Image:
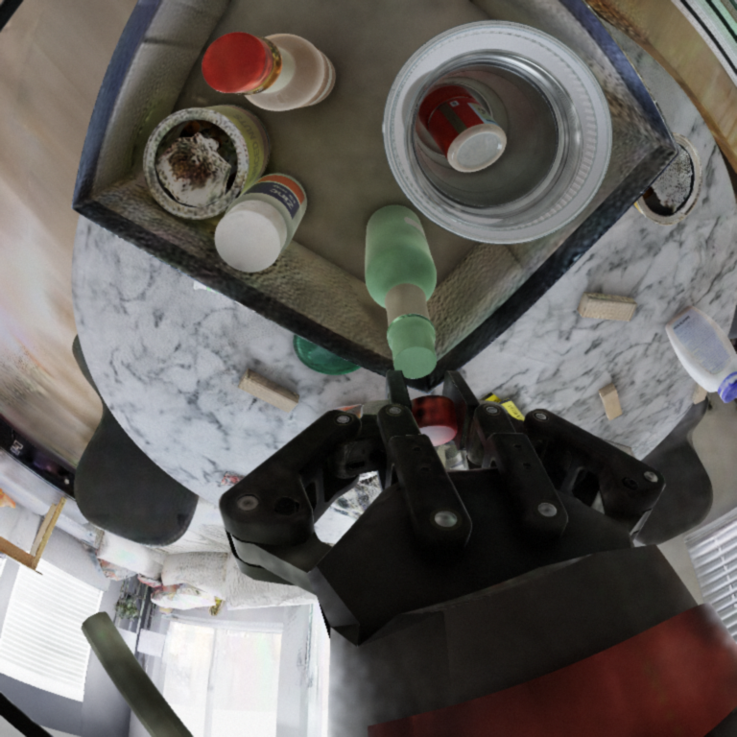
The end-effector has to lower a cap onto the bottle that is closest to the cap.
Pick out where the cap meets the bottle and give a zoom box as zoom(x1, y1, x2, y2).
zoom(340, 340, 490, 490)
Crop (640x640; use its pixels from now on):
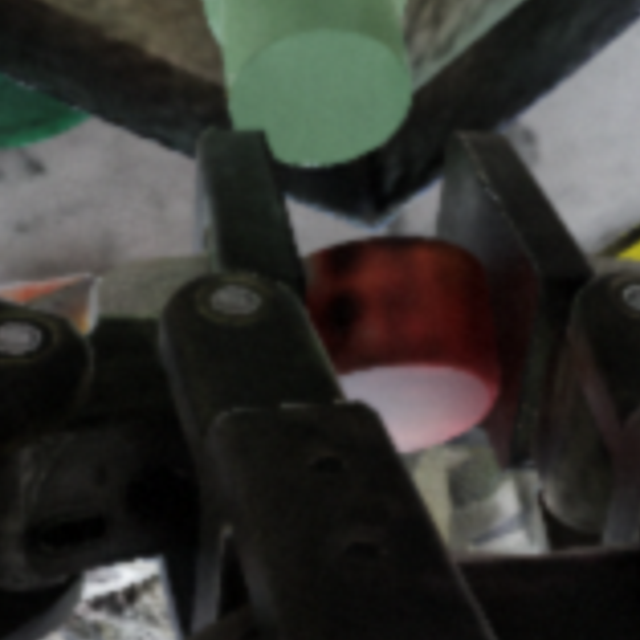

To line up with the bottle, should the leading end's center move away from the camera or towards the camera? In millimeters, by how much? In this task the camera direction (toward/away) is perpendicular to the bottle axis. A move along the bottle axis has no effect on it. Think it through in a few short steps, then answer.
Leading end at (371, 295), bottle at (320, 100)
Gap along the axis ≈ 30.4 mm
Pushed straight on, it lands at (342, 96)
Its miss has a component of 0.3 px towards the camera
Scale that way ≈ 6.33 px/mm
Offset = 0.3 / 6.33 = 0.0 mm
So: 0.0 mm

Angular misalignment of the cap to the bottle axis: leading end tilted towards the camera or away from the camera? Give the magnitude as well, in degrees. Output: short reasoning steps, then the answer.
If it were straight, the cap would be seen about 50° from end-on
It's seen about 61° from end-on
Its tail end leans 61 - 50 = 11° away from the camera, so its leading end points towards the camera
So: towards, 11°

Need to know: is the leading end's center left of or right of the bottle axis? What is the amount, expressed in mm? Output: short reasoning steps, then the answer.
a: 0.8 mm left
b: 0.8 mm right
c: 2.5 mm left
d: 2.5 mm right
Leading end at (371, 295), bottle at (320, 100)
Gap along the axis ≈ 30.4 mm
Pushed straight on, it lands at (342, 96)
Its miss has a component of 21.7 px right
Scale that way ≈ 8.57 px/mm
Offset = 21.7 / 8.57 = 2.5 mm
So: d

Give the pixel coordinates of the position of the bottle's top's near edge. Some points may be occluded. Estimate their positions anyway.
(309, 29)

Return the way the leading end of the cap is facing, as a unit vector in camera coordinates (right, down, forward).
[-0.03, -0.80, 0.60]

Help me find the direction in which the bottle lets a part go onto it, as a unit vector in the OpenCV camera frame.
[0.00, -0.68, 0.73]

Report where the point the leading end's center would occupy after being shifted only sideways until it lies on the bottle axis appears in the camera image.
(347, 299)

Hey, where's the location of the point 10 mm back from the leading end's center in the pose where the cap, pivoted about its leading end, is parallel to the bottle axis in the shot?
(382, 372)

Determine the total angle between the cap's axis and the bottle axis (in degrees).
11°
